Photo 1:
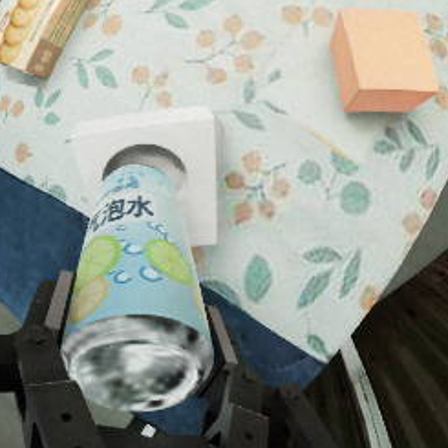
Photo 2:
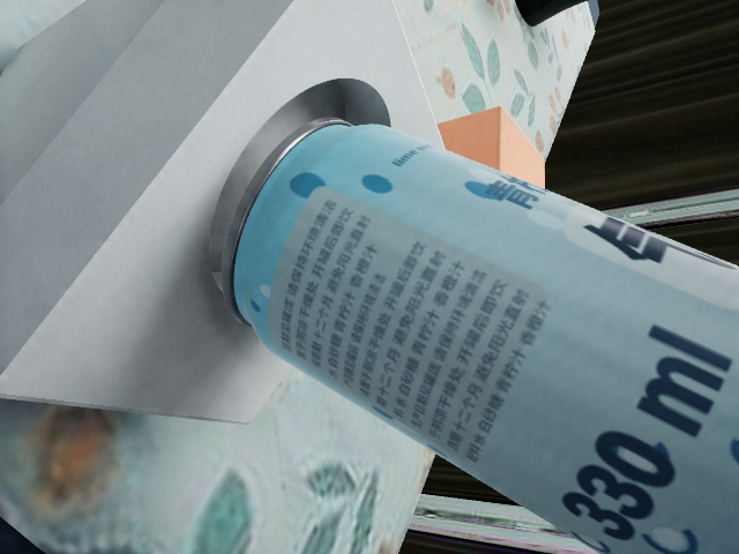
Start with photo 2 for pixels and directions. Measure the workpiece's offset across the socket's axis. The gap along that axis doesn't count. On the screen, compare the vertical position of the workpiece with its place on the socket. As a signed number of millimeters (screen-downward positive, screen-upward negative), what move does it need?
-6.4 mm

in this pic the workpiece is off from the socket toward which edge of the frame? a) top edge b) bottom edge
b

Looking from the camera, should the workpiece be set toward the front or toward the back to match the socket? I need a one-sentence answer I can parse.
It should be set toward the back.

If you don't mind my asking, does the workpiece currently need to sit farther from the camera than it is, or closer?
farther

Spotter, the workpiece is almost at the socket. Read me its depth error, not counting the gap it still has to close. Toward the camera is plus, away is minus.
+7.2 mm

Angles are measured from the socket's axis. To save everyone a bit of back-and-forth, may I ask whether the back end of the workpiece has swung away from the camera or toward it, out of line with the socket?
Away

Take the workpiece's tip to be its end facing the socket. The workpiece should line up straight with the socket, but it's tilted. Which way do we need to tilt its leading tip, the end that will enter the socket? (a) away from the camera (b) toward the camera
a

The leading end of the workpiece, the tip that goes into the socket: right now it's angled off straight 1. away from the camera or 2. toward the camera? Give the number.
2

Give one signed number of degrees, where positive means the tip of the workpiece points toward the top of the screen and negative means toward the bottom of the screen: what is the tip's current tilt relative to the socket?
-7
